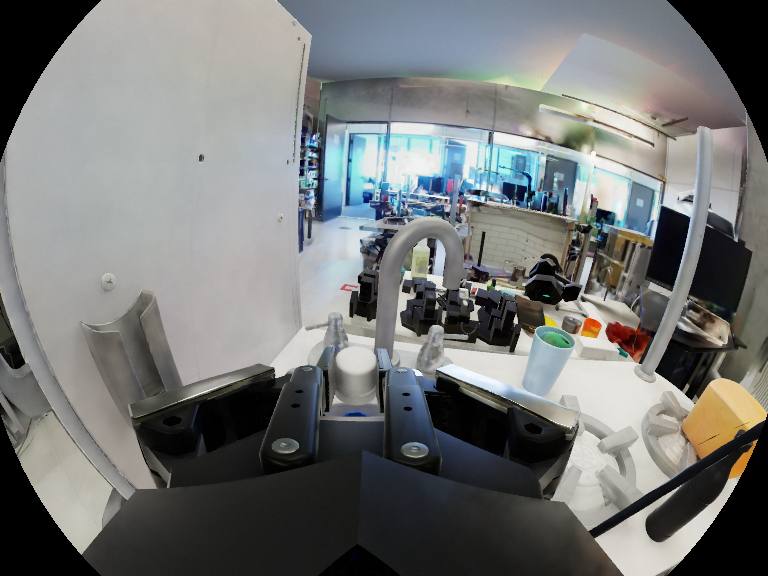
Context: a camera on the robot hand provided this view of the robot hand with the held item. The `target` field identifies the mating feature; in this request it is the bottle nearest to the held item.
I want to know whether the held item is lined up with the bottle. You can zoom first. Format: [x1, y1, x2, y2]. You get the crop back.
[280, 340, 400, 460]
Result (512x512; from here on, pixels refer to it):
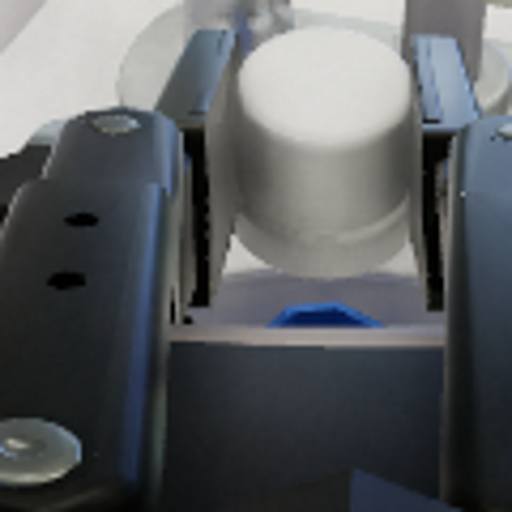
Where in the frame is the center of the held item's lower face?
(323, 206)
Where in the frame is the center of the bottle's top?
(323, 348)
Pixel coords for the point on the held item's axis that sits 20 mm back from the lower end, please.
(325, 98)
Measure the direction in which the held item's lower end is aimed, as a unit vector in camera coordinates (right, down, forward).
[-0.08, 0.88, 0.47]
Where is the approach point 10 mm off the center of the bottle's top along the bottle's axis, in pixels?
(324, 303)
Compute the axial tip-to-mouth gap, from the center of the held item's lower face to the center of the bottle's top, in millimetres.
29 mm
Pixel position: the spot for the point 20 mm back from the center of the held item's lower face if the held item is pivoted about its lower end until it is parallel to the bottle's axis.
(325, 86)
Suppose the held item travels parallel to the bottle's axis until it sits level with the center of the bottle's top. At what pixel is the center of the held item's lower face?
(321, 345)
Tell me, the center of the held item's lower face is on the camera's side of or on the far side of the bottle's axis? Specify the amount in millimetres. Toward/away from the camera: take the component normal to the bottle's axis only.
Far side, 1 mm
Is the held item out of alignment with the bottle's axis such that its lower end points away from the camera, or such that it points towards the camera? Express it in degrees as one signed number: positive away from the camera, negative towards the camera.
+6
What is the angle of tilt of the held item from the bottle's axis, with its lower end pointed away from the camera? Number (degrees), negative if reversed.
+6
